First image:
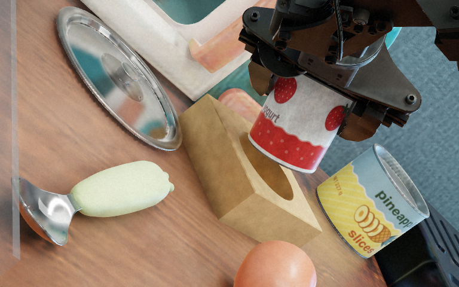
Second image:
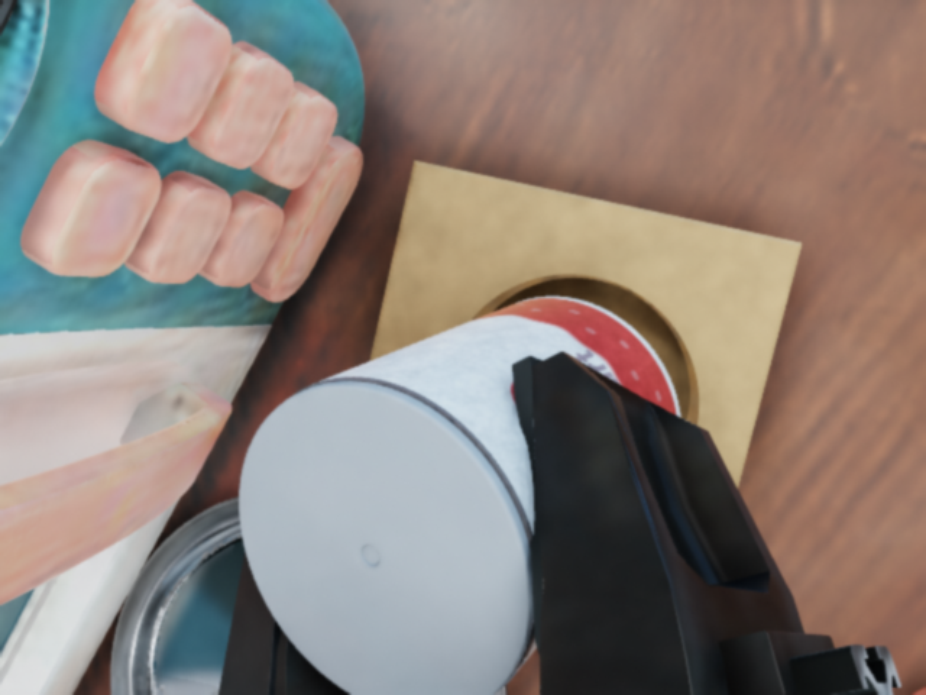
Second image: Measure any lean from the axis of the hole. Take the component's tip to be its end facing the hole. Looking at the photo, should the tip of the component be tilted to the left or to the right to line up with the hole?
To the left.

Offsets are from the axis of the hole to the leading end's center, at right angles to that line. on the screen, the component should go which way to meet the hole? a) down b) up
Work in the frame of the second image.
b

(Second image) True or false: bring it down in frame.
False

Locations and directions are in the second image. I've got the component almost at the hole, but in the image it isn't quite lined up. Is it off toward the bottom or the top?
bottom

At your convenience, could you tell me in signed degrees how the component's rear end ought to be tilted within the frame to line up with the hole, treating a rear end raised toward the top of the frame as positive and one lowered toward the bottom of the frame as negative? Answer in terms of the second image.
+11°
